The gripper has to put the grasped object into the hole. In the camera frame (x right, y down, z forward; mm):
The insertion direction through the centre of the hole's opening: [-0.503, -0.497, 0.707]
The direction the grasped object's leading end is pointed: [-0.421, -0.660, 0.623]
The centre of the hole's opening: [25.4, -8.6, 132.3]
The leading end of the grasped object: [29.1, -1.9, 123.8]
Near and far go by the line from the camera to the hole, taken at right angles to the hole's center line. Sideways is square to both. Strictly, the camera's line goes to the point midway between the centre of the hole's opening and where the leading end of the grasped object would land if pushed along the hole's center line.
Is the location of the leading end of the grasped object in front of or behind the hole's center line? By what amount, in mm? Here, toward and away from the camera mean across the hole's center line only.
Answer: In front, 1.3 mm

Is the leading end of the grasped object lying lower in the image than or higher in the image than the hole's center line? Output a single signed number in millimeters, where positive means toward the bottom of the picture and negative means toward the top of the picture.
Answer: 1.9

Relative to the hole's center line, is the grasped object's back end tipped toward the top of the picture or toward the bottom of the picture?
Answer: Down
